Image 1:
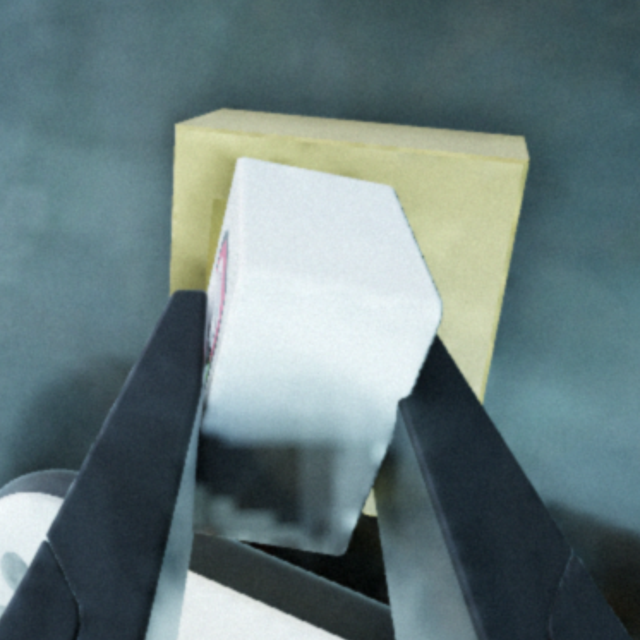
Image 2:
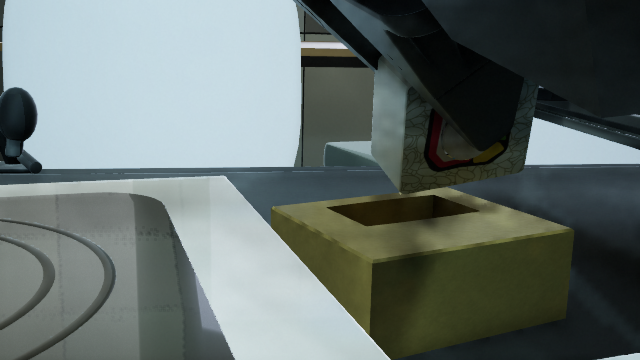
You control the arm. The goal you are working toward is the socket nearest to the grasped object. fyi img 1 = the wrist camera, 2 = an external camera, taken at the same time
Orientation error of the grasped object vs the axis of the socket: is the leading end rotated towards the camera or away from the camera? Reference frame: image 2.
Away
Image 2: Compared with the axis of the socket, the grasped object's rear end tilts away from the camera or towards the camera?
Towards
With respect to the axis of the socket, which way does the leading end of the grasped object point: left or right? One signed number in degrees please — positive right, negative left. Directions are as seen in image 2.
-2
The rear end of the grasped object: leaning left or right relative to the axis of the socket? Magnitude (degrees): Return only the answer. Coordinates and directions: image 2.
2 degrees right
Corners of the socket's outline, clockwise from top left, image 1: [210, 197], [350, 215], [324, 436], [199, 409]
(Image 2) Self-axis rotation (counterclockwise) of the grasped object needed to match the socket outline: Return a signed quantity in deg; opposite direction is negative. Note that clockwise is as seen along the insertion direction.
10
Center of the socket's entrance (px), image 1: [269, 320]
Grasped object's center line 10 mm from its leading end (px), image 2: [449, 132]
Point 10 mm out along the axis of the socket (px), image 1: [251, 343]
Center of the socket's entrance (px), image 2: [403, 209]
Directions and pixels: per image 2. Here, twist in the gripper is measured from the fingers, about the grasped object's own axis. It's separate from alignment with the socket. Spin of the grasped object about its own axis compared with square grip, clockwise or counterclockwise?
Clockwise
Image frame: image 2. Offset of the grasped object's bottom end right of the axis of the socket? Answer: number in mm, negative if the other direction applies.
10.8
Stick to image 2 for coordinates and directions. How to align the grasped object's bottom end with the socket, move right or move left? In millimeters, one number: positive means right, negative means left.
-10.8
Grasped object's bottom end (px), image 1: [282, 287]
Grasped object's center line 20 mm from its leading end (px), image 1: [290, 372]
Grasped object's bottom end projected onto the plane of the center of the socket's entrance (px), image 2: [443, 209]
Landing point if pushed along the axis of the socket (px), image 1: [301, 262]
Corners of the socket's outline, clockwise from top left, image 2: [324, 206], [433, 194], [482, 211], [367, 227]
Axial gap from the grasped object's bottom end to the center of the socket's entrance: 12.4 mm
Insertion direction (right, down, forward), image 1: [0.32, -0.32, 0.89]
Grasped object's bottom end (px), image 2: [445, 164]
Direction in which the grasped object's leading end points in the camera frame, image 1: [0.03, -0.52, 0.85]
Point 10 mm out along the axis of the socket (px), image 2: [404, 173]
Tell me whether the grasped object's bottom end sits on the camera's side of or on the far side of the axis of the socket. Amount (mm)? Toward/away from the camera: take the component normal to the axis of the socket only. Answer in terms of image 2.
2.8 mm to the far side
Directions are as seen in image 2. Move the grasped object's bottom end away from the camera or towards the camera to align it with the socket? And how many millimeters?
2.8 mm towards
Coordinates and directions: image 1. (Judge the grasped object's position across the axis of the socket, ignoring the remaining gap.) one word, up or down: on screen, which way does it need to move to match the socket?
down
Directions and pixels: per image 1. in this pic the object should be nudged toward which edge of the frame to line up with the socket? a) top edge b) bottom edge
b
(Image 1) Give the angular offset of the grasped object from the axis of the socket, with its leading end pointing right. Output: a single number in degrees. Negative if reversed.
-17
